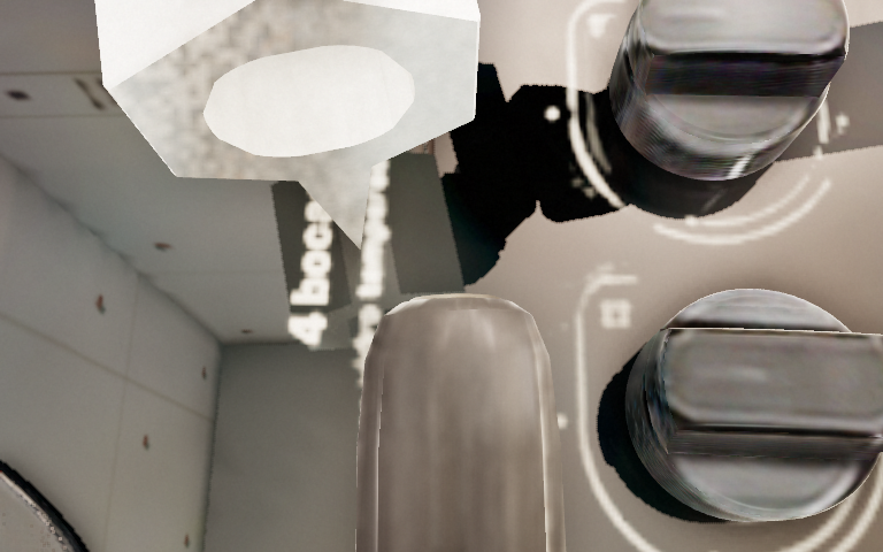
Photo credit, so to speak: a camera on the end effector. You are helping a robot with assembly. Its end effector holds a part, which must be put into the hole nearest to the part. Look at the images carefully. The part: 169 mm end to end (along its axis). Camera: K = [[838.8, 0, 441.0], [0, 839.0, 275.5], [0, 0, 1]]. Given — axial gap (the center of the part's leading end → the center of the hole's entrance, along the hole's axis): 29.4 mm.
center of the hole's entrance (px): (312,107)
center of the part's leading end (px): (455,299)
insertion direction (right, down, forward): [-0.20, -0.94, 0.28]
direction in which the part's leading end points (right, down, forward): [-0.02, -0.99, 0.16]
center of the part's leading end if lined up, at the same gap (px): (348,311)
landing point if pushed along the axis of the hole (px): (413,104)
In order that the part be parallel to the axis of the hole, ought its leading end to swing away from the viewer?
yes
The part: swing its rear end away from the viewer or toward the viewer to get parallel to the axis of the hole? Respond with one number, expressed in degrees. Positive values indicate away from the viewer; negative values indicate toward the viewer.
-8
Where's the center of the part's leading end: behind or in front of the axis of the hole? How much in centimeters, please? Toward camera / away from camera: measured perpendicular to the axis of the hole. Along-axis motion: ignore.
behind, 0.46 cm
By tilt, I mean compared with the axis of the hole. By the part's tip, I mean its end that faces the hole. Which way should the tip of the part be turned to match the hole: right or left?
Left
